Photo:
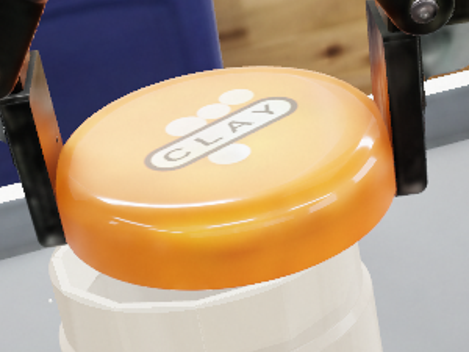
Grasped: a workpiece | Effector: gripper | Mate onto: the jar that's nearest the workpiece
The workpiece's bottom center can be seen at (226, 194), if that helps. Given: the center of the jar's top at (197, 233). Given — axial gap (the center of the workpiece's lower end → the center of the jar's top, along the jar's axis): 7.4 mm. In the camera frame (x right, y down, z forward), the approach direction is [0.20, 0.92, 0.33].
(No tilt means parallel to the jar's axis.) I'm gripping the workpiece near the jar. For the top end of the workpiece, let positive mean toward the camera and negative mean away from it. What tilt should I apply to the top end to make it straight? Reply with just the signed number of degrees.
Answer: -8
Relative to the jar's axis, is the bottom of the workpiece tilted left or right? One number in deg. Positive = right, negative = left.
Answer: -1
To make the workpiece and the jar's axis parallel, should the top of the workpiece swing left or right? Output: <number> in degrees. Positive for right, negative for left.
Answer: -1
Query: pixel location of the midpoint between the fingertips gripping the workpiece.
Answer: (230, 228)
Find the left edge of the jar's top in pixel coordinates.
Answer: (52, 262)
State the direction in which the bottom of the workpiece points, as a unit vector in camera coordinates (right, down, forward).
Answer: [0.17, 0.87, 0.45]
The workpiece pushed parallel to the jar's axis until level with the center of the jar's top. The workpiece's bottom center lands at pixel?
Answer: (232, 225)
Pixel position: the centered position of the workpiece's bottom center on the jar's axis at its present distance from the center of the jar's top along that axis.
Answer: (191, 203)
